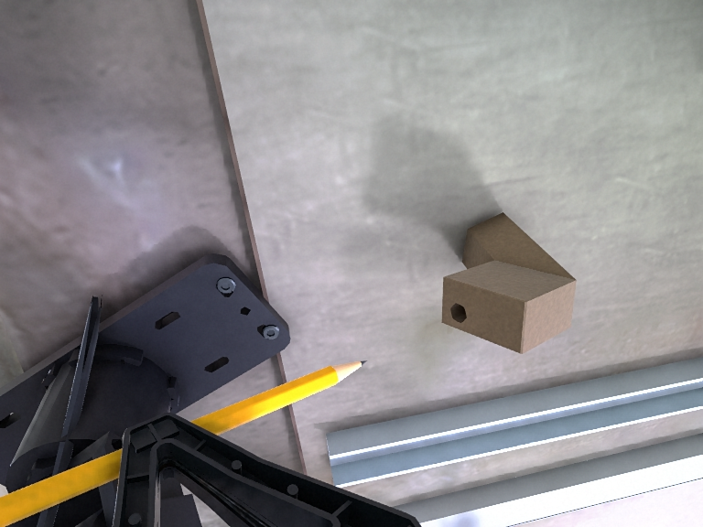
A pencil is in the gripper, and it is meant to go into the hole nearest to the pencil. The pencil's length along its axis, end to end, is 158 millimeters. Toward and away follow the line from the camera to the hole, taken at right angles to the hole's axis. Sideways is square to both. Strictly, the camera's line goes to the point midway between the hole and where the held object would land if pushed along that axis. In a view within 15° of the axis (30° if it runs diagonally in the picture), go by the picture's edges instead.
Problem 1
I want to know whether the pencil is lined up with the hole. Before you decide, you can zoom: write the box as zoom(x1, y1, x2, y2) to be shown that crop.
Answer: zoom(260, 200, 500, 440)
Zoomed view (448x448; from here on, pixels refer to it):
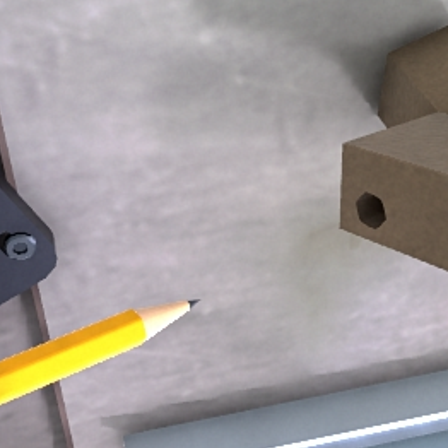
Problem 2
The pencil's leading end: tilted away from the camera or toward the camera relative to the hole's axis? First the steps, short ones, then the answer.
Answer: Leading end at [200, 299]
30 mm back along its center line: [73, 352]
If it were straight, that would be at [76, 352]
The difference has a component of 3.0 px away from the camera
At about 2.47 px/mm, that's 3.0 / 2.47 = 1.2 mm
Its back end leans asin(1.2 / 30) = 2° that way, so its leading end points toward the camera
Answer: Toward
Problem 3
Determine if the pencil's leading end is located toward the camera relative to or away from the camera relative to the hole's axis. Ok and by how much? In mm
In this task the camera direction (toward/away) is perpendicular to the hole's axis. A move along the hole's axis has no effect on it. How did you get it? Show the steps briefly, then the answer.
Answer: Leading end at [200, 299], hole at [370, 210]
Gap along the axis ≈ 51.4 mm
Pushed straight in, it lands at [364, 230]
Its miss has a component of 13.9 px away from the camera
Scale that way ≈ 3.11 px/mm
Offset = 13.9 / 3.11 = 4.5 mm
Answer: Away, 4.5 mm
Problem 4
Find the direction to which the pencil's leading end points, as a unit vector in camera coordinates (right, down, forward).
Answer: [0.80, -0.21, 0.57]
